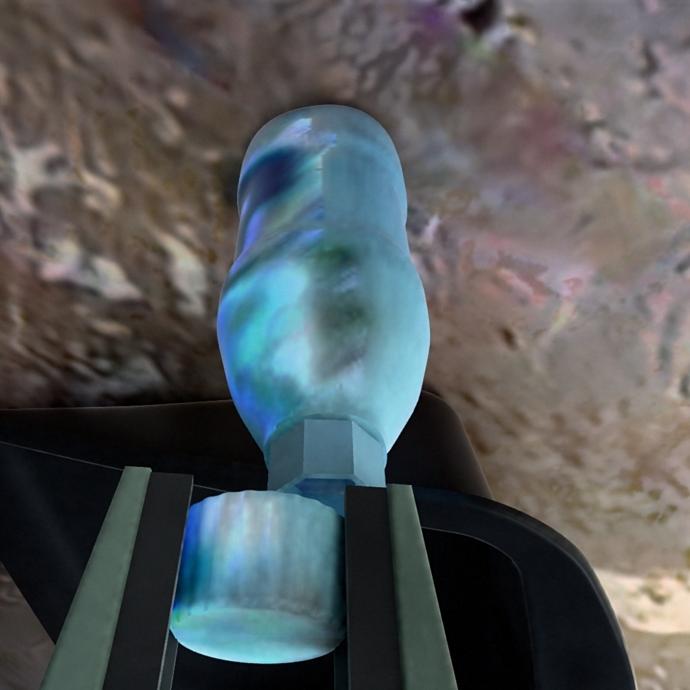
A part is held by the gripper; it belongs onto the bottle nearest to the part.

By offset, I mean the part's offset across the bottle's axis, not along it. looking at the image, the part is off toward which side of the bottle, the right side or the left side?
the left side
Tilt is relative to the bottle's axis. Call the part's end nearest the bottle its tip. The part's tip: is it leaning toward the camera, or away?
toward
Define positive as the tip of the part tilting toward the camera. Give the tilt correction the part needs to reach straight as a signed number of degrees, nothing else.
-15
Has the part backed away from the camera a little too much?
No
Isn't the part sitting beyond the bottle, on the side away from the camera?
No
